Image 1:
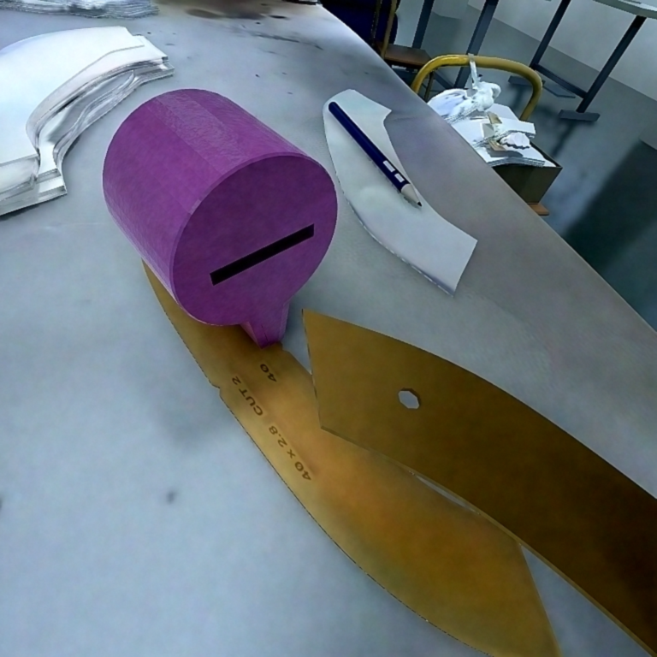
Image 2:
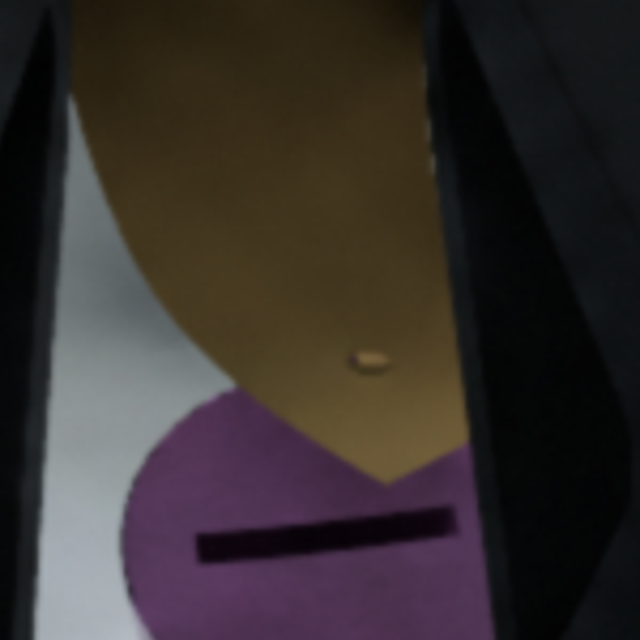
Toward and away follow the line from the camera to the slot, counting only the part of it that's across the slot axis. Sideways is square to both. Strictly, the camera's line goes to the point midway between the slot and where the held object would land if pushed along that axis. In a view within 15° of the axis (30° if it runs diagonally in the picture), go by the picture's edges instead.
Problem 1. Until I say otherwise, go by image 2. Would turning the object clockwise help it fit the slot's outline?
No.

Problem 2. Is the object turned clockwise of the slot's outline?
Yes.

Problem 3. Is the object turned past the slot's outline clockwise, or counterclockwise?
clockwise

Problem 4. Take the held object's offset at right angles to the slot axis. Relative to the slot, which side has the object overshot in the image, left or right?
Right

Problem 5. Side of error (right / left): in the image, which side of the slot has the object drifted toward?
Right

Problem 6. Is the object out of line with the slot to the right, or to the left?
right
